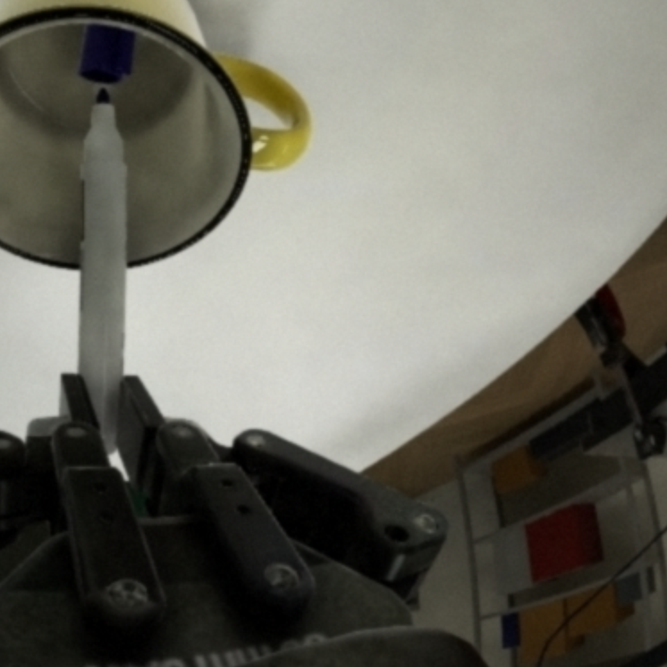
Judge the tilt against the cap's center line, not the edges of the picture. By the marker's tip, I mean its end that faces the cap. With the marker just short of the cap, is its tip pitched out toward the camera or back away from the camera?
Back away from the camera
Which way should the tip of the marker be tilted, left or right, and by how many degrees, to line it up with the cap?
Right, 8 degrees
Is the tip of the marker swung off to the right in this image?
No.
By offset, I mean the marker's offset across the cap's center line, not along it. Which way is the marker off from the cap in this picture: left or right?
right
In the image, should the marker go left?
Yes
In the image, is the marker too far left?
No
